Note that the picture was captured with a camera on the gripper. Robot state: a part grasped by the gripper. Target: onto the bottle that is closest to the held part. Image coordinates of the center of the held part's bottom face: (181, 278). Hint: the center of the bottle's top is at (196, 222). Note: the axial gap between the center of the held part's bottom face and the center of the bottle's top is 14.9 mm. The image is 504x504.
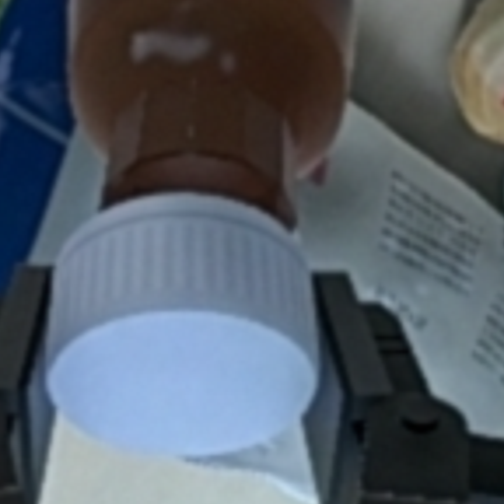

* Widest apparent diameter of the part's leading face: 253 px
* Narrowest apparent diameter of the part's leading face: 163 px
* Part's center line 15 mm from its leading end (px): (182, 358)
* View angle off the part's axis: 50°
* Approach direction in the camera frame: [0.08, -0.62, 0.78]
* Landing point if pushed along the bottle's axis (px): (188, 208)
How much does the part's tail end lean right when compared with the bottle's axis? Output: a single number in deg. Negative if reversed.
+4
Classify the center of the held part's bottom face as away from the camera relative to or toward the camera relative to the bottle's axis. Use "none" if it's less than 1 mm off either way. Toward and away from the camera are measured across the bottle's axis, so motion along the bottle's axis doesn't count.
Toward
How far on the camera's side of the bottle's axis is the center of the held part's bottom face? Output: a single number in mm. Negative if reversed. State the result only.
+3.1
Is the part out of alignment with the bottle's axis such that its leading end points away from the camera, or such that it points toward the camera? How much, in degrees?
0°
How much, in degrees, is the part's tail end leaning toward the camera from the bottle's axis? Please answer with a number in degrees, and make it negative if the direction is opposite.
0
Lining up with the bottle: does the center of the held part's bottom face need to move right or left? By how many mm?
1.5 mm right
